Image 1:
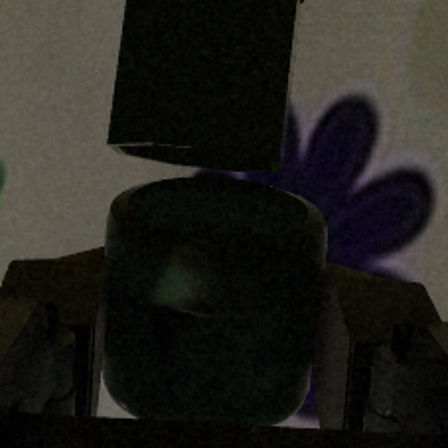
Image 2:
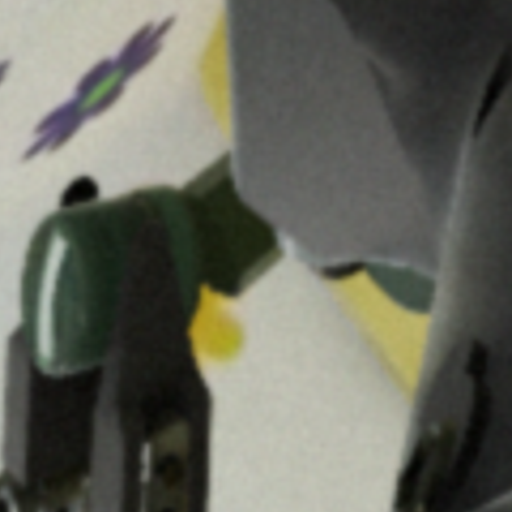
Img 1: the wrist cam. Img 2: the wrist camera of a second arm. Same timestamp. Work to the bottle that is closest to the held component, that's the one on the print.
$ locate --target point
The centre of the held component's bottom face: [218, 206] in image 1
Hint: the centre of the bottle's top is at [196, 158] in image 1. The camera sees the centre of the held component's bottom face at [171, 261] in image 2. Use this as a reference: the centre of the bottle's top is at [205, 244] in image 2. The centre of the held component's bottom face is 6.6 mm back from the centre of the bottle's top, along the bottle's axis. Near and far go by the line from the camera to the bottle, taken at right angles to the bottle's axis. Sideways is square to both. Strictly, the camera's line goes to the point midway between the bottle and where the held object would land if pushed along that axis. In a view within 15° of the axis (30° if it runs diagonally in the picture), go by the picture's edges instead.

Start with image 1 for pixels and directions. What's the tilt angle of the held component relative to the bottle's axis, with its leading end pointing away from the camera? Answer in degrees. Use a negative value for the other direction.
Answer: -25
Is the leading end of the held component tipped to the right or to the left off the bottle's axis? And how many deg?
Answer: 3 degrees left
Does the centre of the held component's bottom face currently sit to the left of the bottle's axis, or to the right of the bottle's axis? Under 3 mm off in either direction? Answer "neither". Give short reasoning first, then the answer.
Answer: Leading end at [218, 206], bottle at [196, 158]
Gap along the axis ≈ 6.6 mm
Pushed straight on, it lands at [223, 161]
Its miss has a component of 27.7 px to the right
Scale that way ≈ 6.94 px/mm
Offset = 27.7 / 6.94 = 4.0 mm
=> right
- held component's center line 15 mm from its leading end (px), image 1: [211, 303]
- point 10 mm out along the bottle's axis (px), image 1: [187, 227]
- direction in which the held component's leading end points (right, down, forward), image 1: [0.07, -0.97, -0.25]
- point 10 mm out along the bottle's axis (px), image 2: [168, 275]
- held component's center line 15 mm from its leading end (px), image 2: [110, 277]
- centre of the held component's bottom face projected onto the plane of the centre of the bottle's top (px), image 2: [196, 241]
